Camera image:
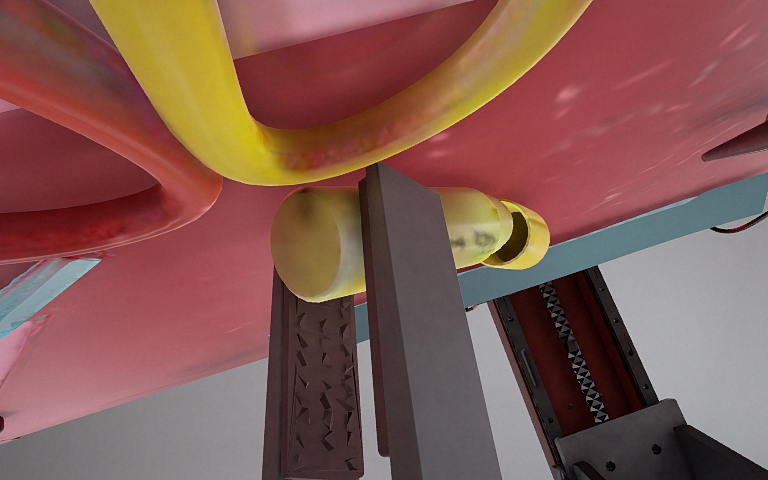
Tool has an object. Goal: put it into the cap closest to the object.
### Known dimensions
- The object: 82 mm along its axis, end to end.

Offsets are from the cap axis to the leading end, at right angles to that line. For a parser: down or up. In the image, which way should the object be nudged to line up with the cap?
down

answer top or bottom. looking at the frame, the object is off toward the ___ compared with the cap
top

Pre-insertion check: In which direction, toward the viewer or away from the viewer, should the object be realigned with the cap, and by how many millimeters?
Toward the viewer, 1 mm

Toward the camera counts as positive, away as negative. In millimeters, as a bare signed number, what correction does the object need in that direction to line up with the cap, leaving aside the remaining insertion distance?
1

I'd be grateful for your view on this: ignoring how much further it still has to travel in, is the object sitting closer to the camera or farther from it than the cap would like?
farther

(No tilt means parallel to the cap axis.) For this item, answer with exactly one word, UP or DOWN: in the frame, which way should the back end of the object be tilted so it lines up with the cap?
UP

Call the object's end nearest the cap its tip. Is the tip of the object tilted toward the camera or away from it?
toward

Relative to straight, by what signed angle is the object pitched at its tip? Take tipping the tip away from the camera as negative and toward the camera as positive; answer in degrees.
+5°
